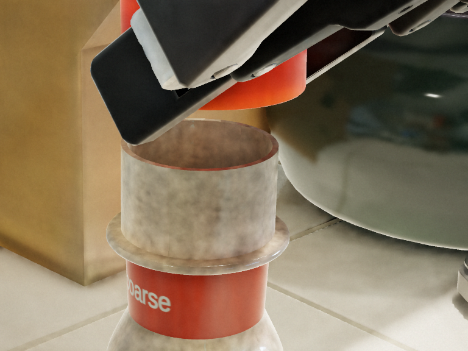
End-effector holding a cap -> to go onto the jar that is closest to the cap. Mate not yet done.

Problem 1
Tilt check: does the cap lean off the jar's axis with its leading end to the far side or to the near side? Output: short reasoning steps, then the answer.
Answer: If it were straight, the cap would be seen about 73° from end-on
It's seen about 75° from end-on
Its top leans 75 - 73 = 2° to the far side, so its leading end points to the near side
Answer: Near side

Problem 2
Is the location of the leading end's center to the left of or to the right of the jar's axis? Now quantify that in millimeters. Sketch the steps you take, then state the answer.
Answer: Leading end at (213, 85), jar at (200, 143)
Gap along the axis ≈ 15.0 mm
Pushed straight on, it lands at (212, 146)
Its miss has a component of 12.4 px right
Scale that way ≈ 4.22 px/mm
Offset = 12.4 / 4.22 = 2.9 mm
Answer: Right, 2.9 mm

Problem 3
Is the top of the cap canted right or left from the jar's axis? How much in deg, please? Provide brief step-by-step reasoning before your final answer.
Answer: Leading end at (213, 85)
10 mm back along its center line: (214, 43)
If it were straight, that would be at (215, 43)
The difference has a component of 0.9 px left
At about 4.37 px/mm, that's 0.9 / 4.37 = 0.2 mm
Its top leans asin(0.2 / 10) = 1° that way, so its leading end points right
Answer: Left, 1°

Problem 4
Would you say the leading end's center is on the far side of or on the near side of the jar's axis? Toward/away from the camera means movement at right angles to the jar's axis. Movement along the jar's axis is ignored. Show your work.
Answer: Leading end at (213, 85), jar at (200, 143)
Gap along the axis ≈ 15.0 mm
Pushed straight on, it lands at (212, 146)
Its miss has a component of 3.4 px to the near side
Scale that way ≈ 1.41 px/mm
Offset = 3.4 / 1.41 = 2.4 mm
Answer: Near side

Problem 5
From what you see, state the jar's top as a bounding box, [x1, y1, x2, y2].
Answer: [120, 118, 279, 171]

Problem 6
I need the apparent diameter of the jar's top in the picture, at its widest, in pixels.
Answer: 159 px

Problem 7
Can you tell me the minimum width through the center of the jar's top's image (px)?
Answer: 53 px

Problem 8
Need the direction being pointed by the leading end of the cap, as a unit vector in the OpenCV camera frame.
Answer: [-0.01, 0.94, 0.33]
